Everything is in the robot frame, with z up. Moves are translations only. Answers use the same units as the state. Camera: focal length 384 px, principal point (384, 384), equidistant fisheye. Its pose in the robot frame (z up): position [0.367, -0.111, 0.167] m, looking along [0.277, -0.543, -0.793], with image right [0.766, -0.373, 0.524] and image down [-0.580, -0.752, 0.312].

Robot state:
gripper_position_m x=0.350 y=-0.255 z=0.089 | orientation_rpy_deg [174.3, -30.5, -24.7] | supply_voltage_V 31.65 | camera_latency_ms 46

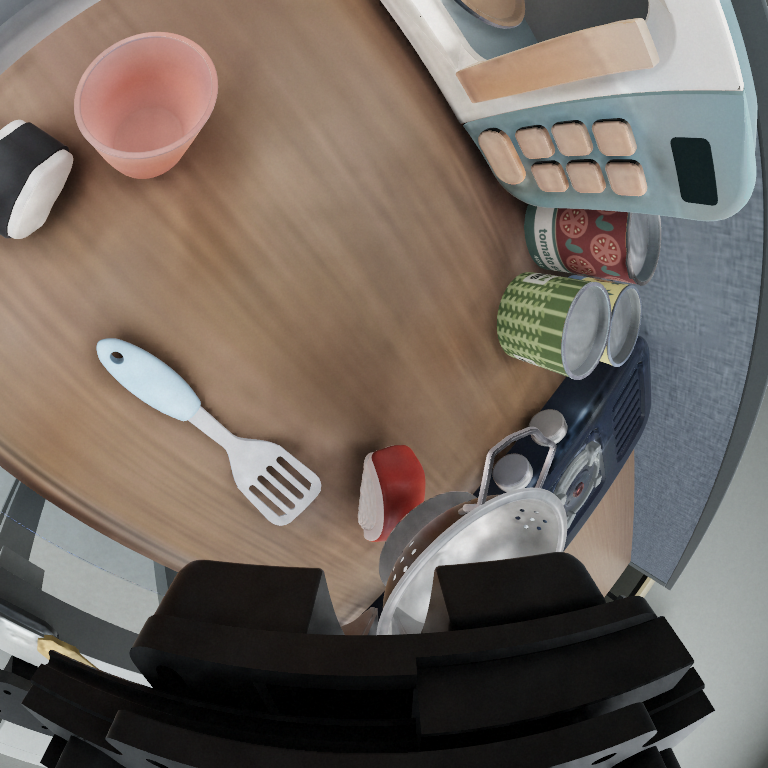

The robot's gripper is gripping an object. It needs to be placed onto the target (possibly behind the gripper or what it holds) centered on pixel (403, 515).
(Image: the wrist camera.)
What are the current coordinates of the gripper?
x=0.350 y=-0.255 z=0.089
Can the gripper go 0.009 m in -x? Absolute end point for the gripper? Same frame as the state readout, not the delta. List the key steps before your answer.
Now at x=0.350 y=-0.255 z=0.089
Move by x=-0.009 y=0.000 z=0.000
x: 0.350 - 0.009 = 0.341
y: -0.255 + 0.000 = -0.255
z: 0.089 + 0.000 = 0.089
=> x=0.341 y=-0.255 z=0.089
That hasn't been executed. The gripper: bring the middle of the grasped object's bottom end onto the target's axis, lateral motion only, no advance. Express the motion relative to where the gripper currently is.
x=0.000 y=-0.003 z=0.000
